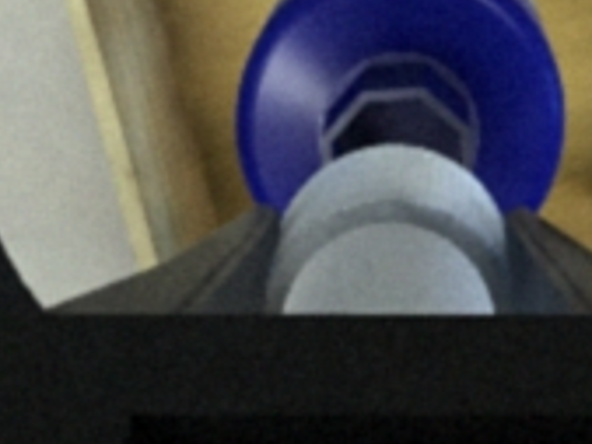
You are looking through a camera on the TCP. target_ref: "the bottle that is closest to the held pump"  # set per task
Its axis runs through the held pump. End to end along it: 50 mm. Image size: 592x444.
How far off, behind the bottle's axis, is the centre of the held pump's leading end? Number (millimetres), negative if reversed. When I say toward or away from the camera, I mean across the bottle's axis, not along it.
2.1

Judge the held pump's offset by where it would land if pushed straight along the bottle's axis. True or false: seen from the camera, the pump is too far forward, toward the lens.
False
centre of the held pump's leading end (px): x=391, y=267
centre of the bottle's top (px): x=397, y=166
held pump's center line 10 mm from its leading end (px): x=389, y=304
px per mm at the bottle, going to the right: 7.3
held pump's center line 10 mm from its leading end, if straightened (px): x=389, y=306
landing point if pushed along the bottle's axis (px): x=397, y=182
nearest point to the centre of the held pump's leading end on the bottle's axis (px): x=391, y=248
